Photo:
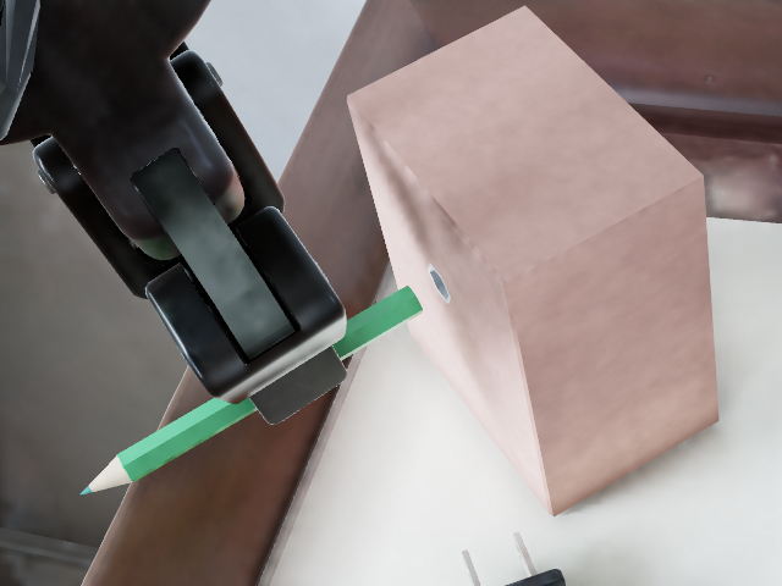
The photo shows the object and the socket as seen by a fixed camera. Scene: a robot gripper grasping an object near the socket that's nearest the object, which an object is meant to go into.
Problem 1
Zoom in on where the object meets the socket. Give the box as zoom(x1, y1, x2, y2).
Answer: zoom(270, 210, 480, 420)
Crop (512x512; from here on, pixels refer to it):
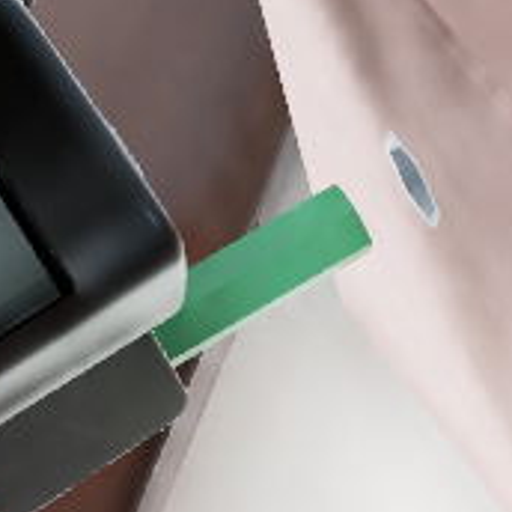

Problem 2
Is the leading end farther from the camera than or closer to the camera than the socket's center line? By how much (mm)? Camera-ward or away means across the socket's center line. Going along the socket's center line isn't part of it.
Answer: Farther, 2.0 mm

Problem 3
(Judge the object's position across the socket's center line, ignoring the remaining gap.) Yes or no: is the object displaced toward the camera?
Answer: No

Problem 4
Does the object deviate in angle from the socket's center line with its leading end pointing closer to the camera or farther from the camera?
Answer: Closer

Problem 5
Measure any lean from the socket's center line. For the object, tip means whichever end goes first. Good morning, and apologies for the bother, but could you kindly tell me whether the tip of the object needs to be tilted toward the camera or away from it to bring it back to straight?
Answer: Away

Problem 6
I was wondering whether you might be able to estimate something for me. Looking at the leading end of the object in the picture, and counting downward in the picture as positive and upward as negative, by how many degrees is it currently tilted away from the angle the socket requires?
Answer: -2°

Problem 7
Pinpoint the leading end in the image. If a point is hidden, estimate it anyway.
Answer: [355, 215]

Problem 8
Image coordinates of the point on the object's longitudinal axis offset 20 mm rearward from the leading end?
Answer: [174, 321]

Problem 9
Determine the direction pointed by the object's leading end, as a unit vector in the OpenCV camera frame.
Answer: [0.86, -0.50, 0.11]

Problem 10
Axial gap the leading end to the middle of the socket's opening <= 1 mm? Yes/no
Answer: No

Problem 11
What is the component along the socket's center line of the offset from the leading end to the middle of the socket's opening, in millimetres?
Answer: 6.0 mm

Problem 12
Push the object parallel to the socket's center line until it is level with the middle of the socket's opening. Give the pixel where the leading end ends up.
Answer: [410, 186]

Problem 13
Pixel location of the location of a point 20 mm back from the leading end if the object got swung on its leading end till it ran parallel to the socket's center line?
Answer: [172, 314]
